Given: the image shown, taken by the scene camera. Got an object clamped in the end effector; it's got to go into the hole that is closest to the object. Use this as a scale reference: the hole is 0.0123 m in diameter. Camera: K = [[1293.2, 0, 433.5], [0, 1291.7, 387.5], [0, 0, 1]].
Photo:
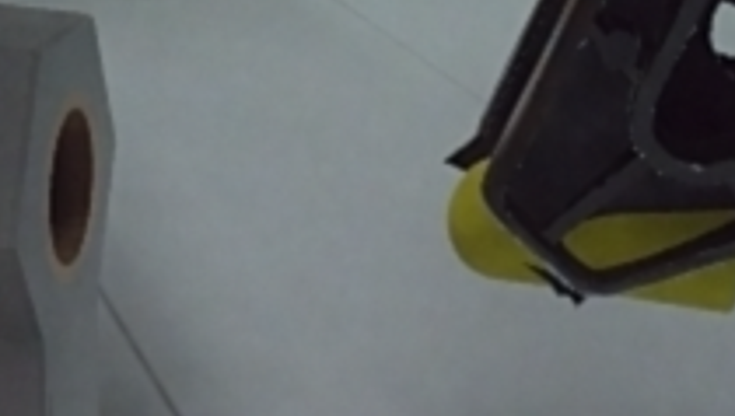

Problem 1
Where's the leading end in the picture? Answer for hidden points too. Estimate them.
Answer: x=446, y=214
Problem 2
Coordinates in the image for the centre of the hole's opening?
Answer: x=72, y=187
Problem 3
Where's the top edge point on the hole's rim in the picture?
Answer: x=78, y=107
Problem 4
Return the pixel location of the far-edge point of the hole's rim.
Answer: x=92, y=189
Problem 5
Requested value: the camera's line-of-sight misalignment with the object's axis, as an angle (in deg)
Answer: 85 degrees
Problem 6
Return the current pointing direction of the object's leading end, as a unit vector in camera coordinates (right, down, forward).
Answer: [-0.99, -0.09, 0.08]
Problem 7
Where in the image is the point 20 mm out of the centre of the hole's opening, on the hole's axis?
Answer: x=329, y=216
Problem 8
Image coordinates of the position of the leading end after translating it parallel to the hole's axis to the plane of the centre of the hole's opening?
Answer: x=104, y=176
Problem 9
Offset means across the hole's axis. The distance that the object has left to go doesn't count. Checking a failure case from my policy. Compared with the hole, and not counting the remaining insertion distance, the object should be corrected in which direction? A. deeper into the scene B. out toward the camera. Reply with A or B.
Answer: B
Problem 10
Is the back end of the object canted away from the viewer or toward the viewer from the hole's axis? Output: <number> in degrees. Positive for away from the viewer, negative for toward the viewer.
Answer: -6
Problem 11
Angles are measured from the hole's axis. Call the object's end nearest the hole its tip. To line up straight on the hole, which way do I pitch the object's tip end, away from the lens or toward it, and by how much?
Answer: Toward the lens, 6°
